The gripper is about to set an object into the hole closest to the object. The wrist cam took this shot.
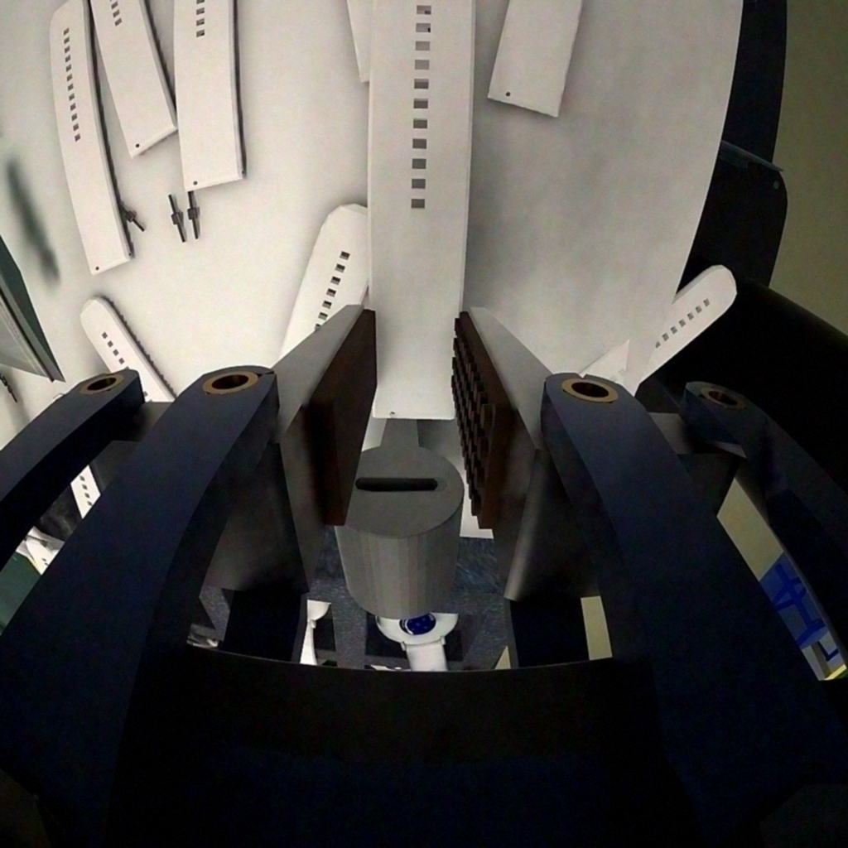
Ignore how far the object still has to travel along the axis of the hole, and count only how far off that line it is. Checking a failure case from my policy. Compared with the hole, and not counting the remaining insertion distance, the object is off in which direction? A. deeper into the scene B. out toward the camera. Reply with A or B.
A

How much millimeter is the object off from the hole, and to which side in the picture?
5.0 mm to the right

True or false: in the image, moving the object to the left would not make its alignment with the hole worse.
True

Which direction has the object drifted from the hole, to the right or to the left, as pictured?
It has drifted to the right.
